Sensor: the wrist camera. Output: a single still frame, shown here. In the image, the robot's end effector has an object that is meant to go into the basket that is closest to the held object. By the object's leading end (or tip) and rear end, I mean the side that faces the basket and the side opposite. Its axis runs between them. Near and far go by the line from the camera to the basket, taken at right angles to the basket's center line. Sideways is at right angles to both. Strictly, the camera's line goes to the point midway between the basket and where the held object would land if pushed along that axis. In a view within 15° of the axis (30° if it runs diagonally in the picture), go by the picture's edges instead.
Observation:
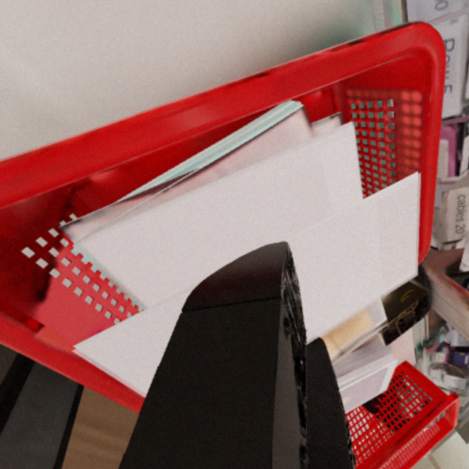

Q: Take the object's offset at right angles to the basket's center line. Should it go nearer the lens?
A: Yes
